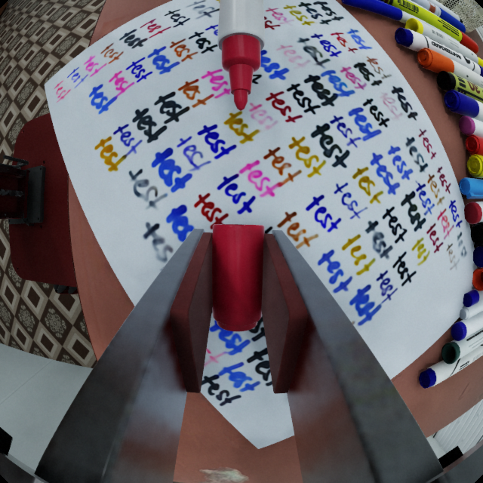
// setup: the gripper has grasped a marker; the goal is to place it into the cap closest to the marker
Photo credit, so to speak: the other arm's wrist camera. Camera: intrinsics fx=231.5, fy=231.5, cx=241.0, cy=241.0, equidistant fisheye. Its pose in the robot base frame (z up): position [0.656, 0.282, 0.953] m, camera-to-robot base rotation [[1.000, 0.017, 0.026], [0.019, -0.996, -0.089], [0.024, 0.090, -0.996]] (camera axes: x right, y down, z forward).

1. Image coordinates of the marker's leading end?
(240, 110)
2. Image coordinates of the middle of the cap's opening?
(238, 224)
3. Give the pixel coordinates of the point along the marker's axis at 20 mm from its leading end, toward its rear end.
(241, 60)
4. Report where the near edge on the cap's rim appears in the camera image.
(238, 224)
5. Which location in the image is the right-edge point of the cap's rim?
(260, 225)
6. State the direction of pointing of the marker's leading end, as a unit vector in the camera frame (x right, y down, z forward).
[-0.01, 0.98, 0.22]
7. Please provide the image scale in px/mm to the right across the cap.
3.2
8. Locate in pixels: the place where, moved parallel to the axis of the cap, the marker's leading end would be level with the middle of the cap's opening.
(238, 224)
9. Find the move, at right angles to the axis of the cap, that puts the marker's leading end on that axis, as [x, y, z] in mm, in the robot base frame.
[0.1, 0.0, -4.2]
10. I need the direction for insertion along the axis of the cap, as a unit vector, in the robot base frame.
[0.00, -1.00, 0.01]
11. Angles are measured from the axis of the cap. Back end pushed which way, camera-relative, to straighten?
Away from the camera.
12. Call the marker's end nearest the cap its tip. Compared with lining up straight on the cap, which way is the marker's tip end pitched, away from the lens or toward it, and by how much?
Away from the lens, 8°
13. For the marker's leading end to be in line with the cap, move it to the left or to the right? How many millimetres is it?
0.1 mm right
